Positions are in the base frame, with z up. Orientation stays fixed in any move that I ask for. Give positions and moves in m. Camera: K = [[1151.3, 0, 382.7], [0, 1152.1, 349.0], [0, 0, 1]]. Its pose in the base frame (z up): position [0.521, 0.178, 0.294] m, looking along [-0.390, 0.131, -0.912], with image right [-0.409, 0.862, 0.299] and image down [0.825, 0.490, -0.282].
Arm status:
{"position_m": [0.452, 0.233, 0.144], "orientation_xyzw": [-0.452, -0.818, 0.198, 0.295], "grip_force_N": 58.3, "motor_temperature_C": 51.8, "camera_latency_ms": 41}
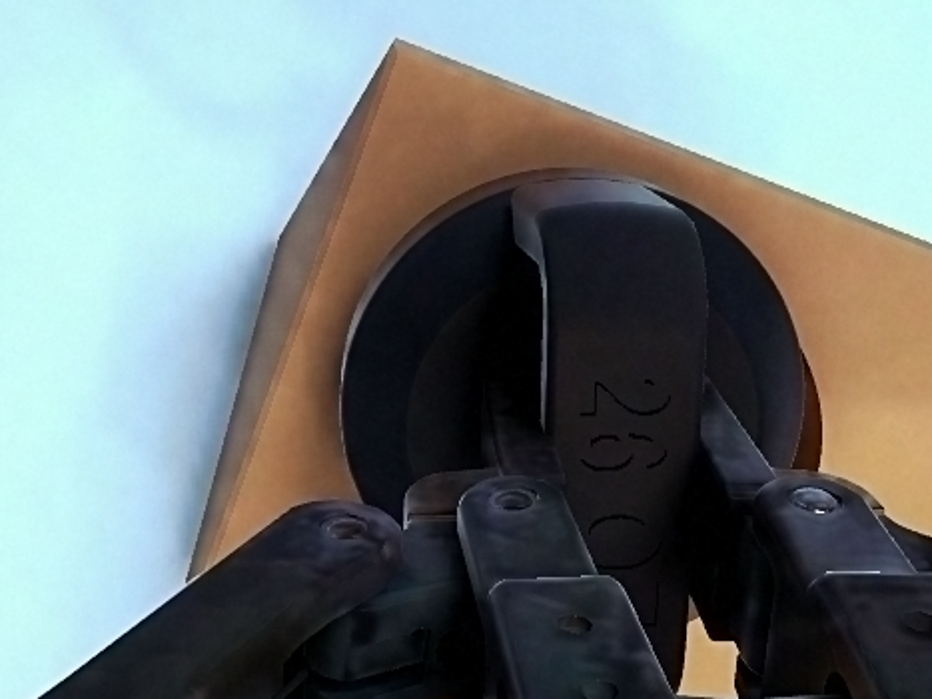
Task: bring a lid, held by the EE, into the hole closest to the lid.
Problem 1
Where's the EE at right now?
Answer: [0.452, 0.233, 0.144]
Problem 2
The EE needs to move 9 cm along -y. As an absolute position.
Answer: [0.452, 0.143, 0.144]
